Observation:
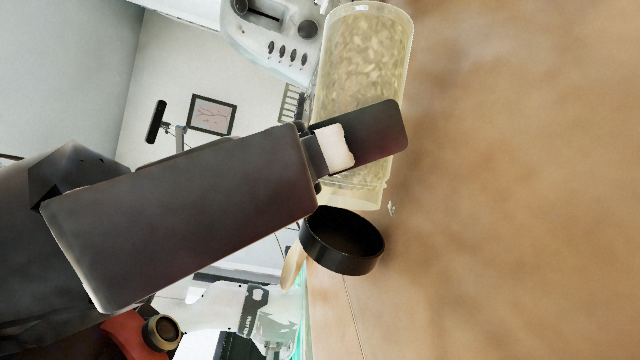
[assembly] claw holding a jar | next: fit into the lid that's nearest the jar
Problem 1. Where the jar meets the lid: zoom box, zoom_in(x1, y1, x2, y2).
zoom_in(180, 0, 540, 360)
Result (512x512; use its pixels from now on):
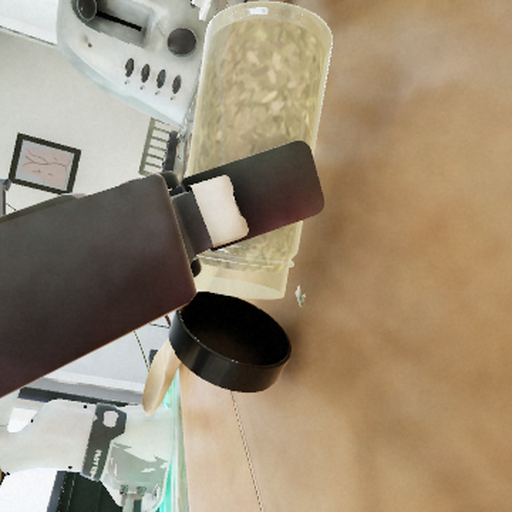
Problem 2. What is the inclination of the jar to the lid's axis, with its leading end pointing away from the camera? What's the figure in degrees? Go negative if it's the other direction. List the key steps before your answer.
If it were straight, the jar would be seen about 65° from end-on
It's seen about 81° from end-on
Its tail end leans 81 - 65 = 16° further from the camera, so its leading end points nearer to the camera
So: -16
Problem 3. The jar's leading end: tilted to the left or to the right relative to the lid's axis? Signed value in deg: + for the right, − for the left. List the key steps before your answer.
Leading end at (230, 286)
50 mm back along its center line: (252, 144)
If it were straight, that would be at (287, 148)
The difference has a component of 37.4 px to the left
At about 3.08 px/mm, that's 37.4 / 3.08 = 12.1 mm
Its tail end leans asin(12.1 / 50) = 14° that way, so its leading end points to the right
So: 14
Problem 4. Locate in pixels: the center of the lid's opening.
(234, 324)
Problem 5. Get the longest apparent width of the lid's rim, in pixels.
116
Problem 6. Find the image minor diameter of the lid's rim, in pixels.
58
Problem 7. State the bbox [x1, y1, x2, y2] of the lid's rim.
[180, 292, 288, 365]
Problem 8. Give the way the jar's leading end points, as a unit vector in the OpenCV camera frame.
[-0.14, 0.99, 0.09]
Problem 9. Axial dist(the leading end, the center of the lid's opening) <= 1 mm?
No
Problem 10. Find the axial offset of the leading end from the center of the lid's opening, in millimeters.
13.8
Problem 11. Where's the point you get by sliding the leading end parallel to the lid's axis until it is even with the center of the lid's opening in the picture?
(217, 317)
